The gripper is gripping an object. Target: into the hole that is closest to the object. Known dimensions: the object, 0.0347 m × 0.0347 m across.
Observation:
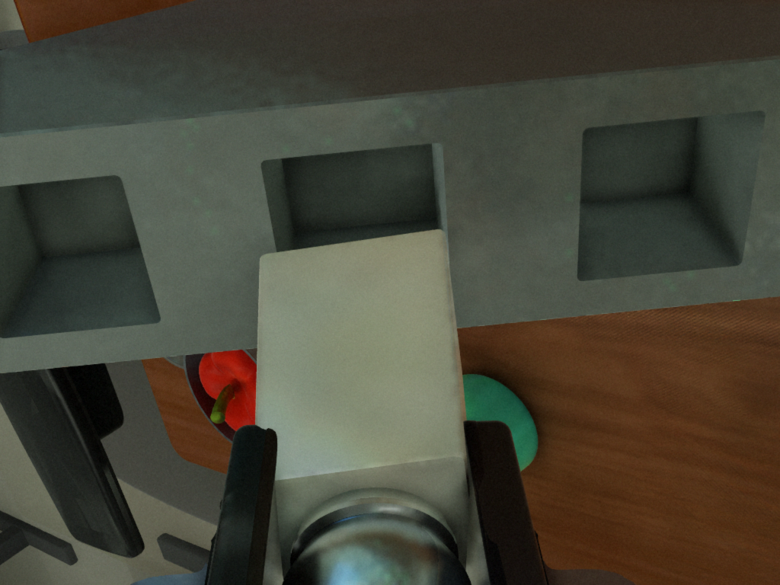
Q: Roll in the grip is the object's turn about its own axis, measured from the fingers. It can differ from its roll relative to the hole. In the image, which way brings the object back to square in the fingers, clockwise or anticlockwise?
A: clockwise
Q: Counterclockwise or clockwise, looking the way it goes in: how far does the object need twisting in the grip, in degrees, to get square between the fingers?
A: clockwise, 7.8 degrees
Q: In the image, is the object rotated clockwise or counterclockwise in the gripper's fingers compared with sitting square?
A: counterclockwise
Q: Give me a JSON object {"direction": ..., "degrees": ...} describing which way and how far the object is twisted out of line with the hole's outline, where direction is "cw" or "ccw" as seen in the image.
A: {"direction": "ccw", "degrees": 3.0}
